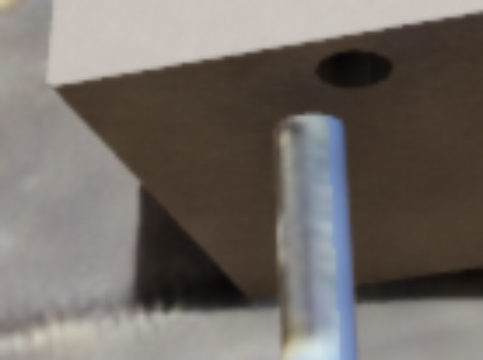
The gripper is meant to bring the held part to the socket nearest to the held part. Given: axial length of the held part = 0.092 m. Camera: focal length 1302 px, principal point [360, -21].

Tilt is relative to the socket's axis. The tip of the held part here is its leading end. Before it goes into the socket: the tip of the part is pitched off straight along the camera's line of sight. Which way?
Toward the lens
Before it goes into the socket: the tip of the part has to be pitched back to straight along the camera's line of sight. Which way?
Away from the lens
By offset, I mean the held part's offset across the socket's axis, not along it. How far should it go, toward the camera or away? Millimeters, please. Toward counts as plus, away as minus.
+5 mm
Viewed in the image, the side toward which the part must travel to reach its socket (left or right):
Right
